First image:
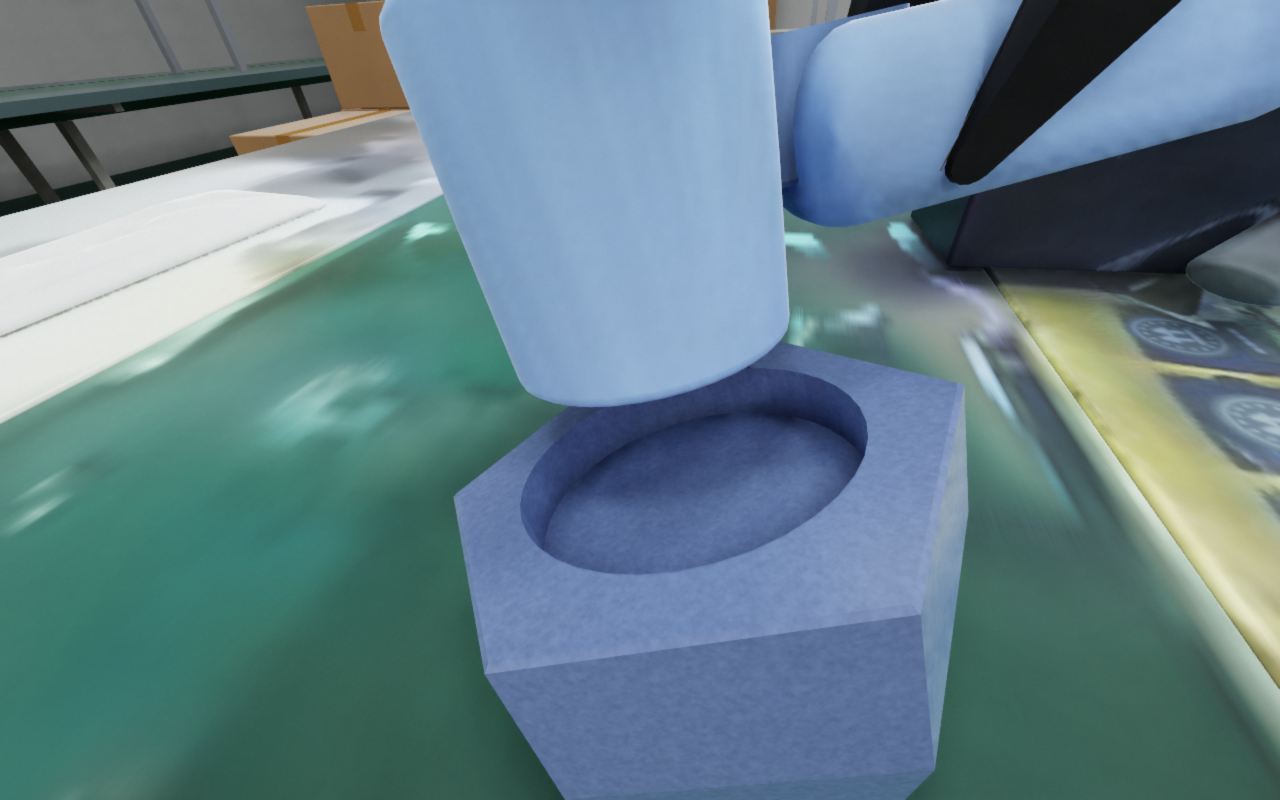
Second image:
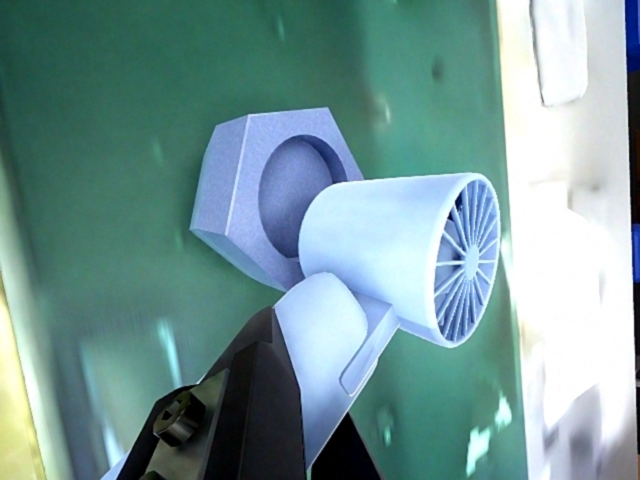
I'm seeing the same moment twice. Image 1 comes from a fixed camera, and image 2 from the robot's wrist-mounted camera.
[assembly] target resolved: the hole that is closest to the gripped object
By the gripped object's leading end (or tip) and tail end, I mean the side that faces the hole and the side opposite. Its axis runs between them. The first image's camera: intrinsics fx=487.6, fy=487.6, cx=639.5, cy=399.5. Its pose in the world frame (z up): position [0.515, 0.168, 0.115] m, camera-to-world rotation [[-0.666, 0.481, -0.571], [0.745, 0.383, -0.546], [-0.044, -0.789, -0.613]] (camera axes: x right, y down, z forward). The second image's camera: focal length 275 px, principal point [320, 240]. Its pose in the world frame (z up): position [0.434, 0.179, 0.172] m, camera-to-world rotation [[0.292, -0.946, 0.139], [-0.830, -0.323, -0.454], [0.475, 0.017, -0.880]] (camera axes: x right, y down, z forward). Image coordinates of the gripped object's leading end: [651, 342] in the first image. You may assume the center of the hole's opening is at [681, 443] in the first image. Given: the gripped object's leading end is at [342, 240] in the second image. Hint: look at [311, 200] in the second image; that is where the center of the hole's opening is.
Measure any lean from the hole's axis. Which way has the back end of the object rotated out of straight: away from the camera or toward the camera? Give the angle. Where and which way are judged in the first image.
Toward the camera, 2.5°
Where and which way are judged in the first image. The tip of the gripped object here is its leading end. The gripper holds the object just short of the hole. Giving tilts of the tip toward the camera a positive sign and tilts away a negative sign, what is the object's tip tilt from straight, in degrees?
-2.5°
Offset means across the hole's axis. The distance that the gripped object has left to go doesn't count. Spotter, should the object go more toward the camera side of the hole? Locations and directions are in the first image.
Yes
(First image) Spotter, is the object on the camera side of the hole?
No
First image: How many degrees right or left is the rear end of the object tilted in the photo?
3.8° right.
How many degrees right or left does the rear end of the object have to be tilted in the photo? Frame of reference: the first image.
3.8° left.
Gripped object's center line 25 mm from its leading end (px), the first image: [619, 208]
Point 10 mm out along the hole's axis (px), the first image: [665, 391]
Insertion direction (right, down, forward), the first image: [0.29, 0.87, 0.39]
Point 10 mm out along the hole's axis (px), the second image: [327, 201]
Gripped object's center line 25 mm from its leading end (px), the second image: [388, 248]
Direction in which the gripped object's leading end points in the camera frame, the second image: [-0.67, -0.12, 0.73]
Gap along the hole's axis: 12.4 mm
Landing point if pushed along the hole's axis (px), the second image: [322, 237]
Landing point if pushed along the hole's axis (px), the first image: [668, 398]
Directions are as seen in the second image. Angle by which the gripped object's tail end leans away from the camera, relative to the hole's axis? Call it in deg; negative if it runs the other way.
-4.6
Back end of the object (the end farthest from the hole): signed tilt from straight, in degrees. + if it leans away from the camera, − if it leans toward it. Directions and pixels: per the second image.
-4.6°
